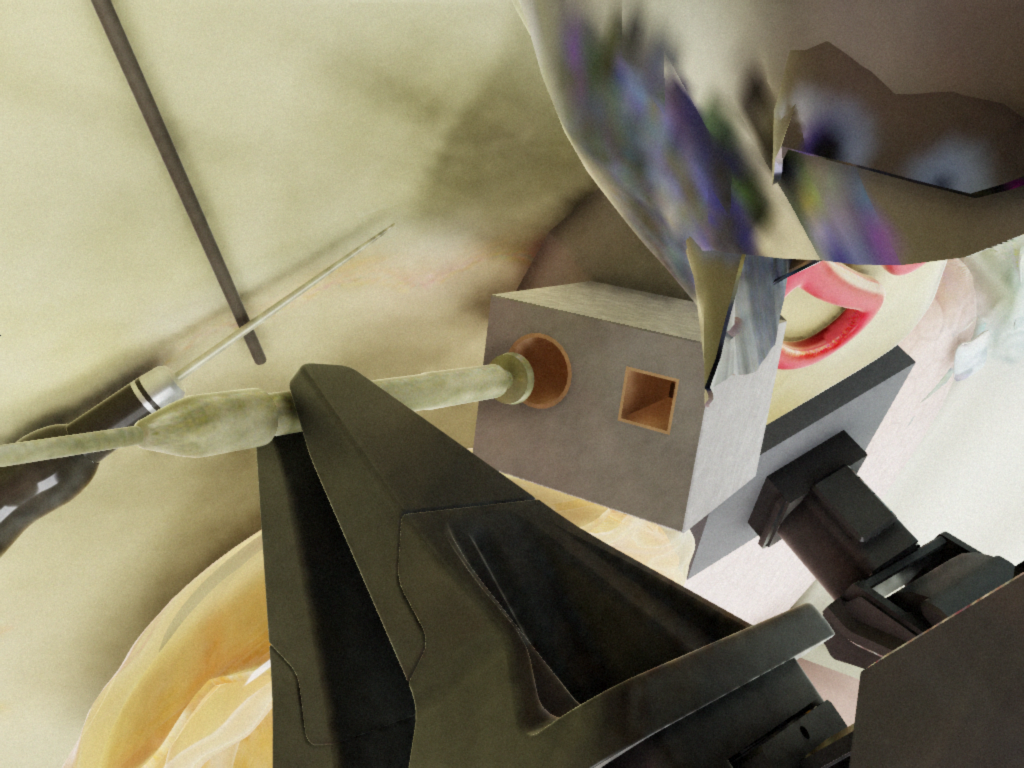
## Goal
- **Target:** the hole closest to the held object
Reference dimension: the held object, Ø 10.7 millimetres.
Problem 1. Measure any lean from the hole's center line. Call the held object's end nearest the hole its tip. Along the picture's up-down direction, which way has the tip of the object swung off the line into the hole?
Downward

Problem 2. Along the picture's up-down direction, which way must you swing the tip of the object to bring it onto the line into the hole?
Upward

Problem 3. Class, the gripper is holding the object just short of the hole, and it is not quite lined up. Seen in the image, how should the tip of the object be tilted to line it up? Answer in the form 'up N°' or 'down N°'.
up 4°

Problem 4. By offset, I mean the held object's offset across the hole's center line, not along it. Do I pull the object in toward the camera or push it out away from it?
Pull it in toward the camera, 2.2 mm.

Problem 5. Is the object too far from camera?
Yes
